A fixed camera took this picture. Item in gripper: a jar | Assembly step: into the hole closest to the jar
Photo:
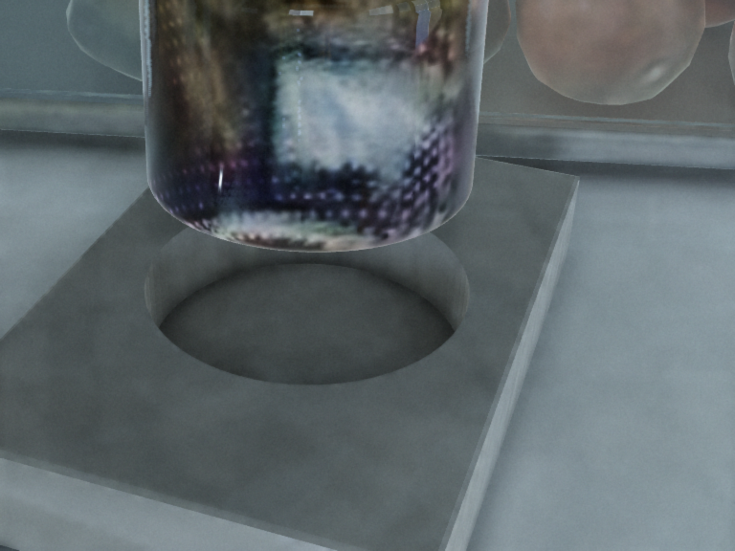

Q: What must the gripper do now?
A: Swing the jar's back end 8 degrees closer to the camera, pivoting on its leading end. Shift the jar 4.6 mm closer to the camera. Then guide it straight in.
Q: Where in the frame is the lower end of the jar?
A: [310, 189]
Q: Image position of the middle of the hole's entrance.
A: [308, 281]
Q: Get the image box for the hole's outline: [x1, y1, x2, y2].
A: [144, 198, 469, 384]
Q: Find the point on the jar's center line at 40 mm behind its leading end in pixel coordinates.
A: [314, 8]
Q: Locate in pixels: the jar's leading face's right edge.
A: [463, 193]
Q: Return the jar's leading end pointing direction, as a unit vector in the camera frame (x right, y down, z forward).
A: [-0.04, 0.89, 0.45]
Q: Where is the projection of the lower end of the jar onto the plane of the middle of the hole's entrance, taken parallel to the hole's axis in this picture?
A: [309, 269]
